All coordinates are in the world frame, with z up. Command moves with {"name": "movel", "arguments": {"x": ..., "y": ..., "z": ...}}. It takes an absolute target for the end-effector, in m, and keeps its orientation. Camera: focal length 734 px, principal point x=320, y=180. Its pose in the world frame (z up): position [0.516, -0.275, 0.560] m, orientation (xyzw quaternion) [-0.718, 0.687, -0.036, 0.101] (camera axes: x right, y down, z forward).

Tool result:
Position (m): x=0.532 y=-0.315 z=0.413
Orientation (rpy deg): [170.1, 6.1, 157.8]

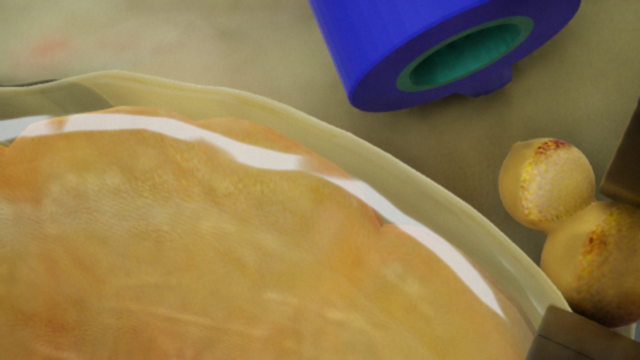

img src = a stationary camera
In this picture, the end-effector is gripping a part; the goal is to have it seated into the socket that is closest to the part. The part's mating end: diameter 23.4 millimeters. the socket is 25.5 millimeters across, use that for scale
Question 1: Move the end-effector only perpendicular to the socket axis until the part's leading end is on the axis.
{"name": "movel", "arguments": {"x": 0.531, "y": -0.313, "z": 0.415}}
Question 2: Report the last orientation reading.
[170.1, 6.1, 157.8]
